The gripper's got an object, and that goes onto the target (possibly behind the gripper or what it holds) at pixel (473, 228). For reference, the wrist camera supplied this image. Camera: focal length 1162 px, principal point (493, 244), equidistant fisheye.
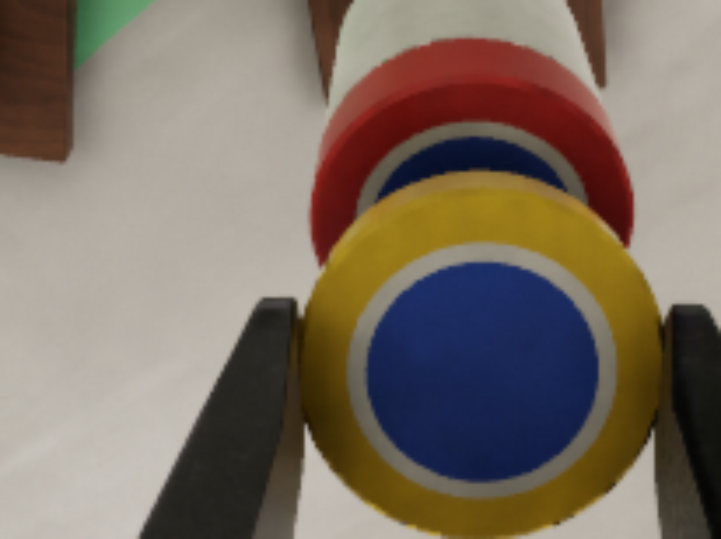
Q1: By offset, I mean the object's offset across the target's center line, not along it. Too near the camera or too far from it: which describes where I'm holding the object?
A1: Too far from it.
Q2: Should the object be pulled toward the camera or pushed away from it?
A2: pulled
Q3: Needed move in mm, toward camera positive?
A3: 8 mm
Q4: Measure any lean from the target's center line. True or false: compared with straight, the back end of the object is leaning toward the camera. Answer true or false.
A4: true
